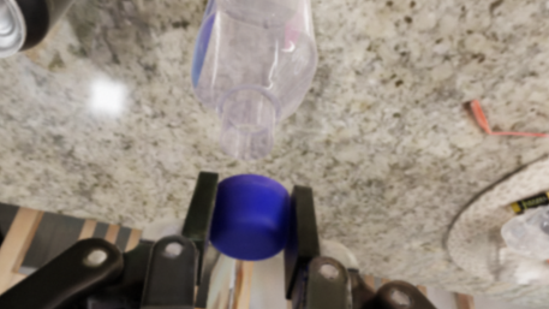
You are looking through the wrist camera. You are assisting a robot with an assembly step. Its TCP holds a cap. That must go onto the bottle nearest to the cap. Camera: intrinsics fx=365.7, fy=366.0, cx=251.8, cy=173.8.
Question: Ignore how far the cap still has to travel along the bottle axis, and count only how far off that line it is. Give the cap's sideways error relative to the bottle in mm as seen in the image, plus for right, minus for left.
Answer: +4 mm
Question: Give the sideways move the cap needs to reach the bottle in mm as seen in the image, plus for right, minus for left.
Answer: -4 mm
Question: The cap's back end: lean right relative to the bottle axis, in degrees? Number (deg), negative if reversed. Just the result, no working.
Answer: -1
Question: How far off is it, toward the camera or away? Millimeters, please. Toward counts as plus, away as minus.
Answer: +2 mm
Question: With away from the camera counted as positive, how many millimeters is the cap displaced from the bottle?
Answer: -2 mm
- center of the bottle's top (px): [246, 142]
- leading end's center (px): [251, 199]
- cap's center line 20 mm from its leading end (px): [246, 244]
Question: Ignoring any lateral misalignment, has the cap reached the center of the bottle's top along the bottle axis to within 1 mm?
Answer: no
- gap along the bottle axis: 34 mm
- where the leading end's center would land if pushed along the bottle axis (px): [255, 139]
